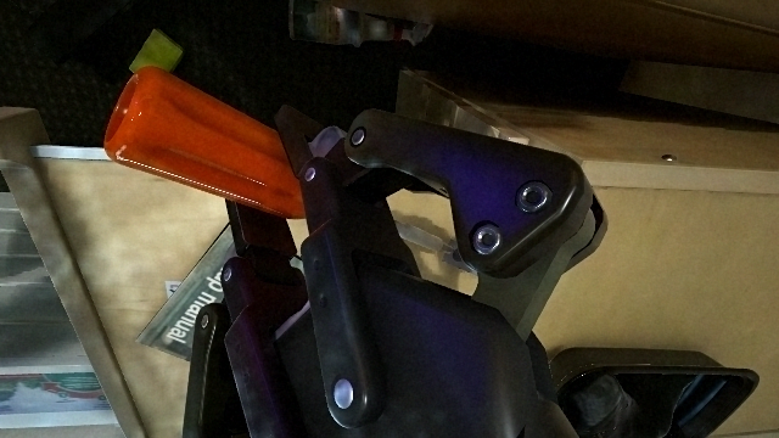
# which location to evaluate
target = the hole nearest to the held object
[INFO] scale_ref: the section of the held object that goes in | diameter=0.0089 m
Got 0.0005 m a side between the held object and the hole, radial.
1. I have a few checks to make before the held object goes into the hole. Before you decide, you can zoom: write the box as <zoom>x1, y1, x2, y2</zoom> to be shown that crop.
<zoom>380, 190, 510, 320</zoom>
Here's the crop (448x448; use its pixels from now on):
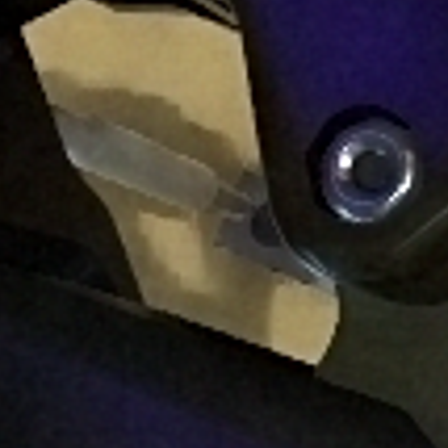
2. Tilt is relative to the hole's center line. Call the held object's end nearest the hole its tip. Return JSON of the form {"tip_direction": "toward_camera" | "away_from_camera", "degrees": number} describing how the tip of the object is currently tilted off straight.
{"tip_direction": "toward_camera", "degrees": 7.9}
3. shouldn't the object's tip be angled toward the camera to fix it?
no
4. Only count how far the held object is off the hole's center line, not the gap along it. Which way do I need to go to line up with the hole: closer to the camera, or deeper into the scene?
Deeper into the scene.
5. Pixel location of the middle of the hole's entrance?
[272, 224]
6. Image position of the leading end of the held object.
[252, 212]
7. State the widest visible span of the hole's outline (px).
46
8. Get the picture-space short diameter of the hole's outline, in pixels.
44
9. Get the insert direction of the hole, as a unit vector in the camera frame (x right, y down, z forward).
[0.51, 0.24, 0.82]
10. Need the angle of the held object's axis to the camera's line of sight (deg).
30.5
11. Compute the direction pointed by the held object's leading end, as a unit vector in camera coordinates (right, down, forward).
[0.61, 0.28, 0.74]
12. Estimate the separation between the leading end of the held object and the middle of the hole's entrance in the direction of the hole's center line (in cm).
1.8
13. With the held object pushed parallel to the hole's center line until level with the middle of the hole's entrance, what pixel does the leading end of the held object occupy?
[282, 225]
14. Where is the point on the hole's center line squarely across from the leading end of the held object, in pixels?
[242, 211]
